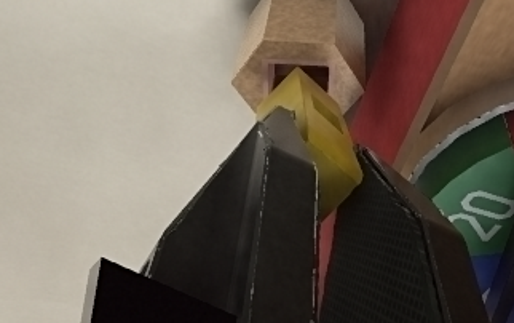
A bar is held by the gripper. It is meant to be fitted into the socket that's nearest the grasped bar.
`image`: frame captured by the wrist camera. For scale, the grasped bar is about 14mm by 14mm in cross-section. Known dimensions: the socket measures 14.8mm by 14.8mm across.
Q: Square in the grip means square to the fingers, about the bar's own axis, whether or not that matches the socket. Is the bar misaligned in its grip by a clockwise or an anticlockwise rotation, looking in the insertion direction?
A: Clockwise

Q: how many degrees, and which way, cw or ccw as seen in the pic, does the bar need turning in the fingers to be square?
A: 15° ccw

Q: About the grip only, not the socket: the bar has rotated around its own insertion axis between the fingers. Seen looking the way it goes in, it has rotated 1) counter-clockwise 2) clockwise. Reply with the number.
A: 2

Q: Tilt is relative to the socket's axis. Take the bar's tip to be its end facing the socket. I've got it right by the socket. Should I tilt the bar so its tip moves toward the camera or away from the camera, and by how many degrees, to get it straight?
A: Tip toward the camera, 26°

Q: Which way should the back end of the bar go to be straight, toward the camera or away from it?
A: Away from the camera, by 26°.

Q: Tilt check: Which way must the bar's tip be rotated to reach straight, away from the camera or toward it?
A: The tip must be rotated 26° toward the camera.

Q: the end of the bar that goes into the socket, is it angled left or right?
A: left

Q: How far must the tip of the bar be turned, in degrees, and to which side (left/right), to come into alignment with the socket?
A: 5 degrees, right
